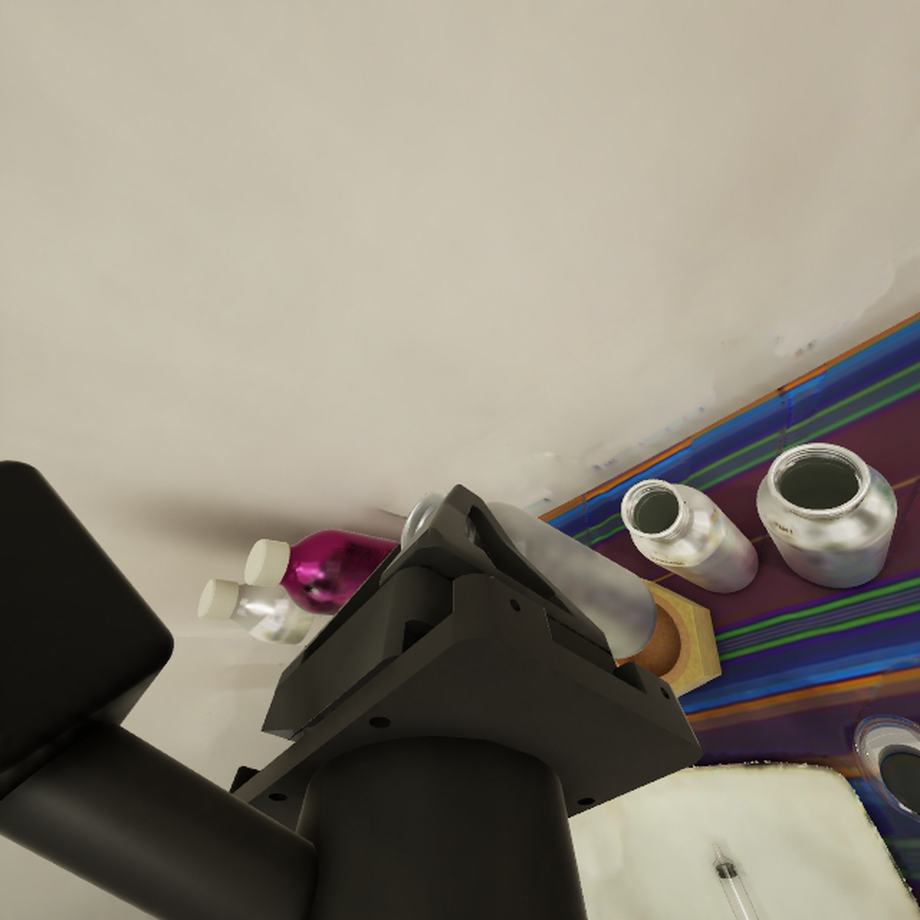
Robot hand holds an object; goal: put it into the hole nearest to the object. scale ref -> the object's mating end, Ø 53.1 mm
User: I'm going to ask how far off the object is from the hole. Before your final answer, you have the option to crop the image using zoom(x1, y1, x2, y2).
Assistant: zoom(500, 490, 750, 740)
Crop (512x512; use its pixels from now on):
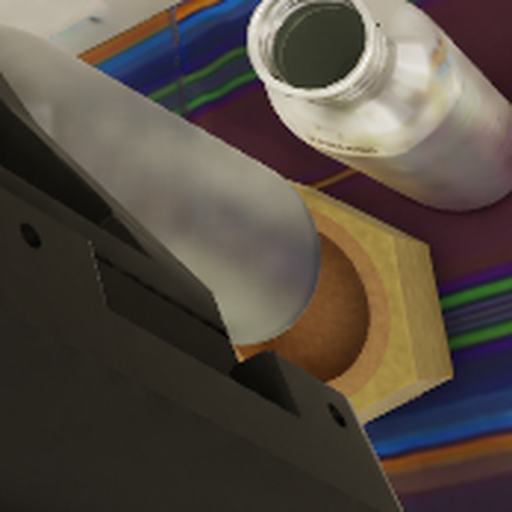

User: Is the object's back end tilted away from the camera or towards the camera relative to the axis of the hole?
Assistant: away

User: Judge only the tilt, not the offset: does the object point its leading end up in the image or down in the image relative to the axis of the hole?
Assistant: down

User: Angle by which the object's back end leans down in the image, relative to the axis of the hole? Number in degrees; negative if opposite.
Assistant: -8

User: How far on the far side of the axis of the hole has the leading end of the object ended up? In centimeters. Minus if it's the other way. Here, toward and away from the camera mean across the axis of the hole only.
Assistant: -1.8

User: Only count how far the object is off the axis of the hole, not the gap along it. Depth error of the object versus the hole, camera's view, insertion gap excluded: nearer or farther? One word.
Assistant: nearer
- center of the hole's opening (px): (287, 299)
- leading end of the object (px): (234, 249)
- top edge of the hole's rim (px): (283, 220)
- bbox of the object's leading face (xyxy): [159, 162, 322, 344]
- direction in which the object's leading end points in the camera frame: [0.74, 0.43, 0.52]

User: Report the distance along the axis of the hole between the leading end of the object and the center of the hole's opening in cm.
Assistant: Can't tell exactly from this far: roughly 6.6 to 10.2 cm. A closer look would settle it.
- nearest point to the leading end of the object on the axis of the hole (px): (179, 290)
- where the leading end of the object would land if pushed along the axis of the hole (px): (334, 266)
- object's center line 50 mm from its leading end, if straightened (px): (149, 234)
